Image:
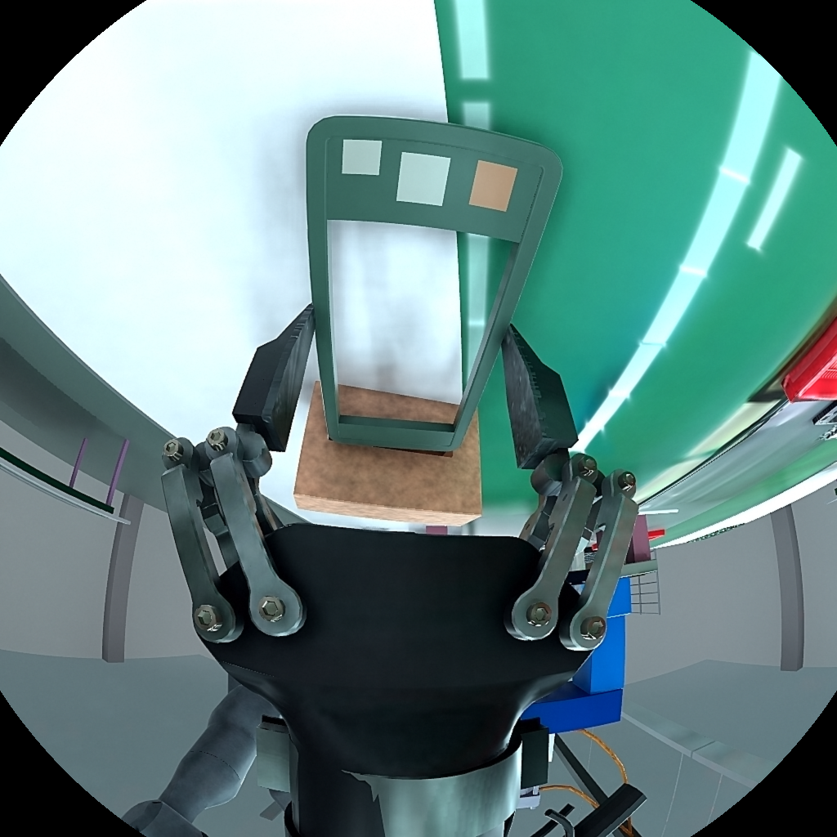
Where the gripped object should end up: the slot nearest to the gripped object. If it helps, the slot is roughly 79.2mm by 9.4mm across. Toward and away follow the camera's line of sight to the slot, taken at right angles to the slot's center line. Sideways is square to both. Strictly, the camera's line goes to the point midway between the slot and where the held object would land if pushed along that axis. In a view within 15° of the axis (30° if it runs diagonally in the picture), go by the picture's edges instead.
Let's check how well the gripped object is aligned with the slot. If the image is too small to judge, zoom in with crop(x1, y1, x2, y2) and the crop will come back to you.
crop(100, 50, 620, 570)
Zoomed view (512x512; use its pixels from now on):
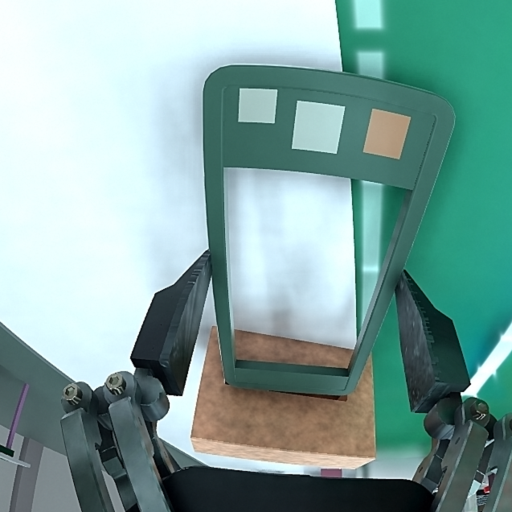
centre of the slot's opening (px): (287,386)
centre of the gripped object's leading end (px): (289,387)
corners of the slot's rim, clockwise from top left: (225,370), (347,388), (347,401), (223,383)
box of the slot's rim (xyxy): [223, 370, 347, 401]
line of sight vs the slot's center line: 26°
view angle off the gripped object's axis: 33°
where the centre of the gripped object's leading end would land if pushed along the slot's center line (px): (287,392)
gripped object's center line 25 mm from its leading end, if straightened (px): (298,369)
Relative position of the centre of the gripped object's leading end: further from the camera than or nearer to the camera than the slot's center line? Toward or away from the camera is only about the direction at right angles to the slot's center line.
nearer
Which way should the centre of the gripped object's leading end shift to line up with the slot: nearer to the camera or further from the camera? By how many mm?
further, 3.5 mm
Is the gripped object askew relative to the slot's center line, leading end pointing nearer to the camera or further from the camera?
nearer
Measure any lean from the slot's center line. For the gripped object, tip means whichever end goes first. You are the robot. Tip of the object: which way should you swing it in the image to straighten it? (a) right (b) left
b
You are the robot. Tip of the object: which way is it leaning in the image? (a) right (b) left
a
